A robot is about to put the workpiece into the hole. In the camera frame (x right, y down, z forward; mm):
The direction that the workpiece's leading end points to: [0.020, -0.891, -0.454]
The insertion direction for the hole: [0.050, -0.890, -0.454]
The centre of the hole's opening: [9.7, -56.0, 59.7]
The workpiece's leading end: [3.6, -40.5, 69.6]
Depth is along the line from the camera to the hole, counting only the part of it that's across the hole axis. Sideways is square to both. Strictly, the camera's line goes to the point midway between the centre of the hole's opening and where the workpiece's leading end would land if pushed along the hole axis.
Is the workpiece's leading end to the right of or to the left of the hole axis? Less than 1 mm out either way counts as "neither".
left

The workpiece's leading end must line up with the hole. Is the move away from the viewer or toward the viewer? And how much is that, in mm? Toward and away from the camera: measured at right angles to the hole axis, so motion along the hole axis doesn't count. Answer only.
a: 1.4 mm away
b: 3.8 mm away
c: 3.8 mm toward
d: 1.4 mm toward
d

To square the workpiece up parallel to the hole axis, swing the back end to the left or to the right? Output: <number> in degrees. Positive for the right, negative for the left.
-1.7

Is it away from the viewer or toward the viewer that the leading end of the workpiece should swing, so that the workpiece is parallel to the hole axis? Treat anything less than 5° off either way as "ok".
ok
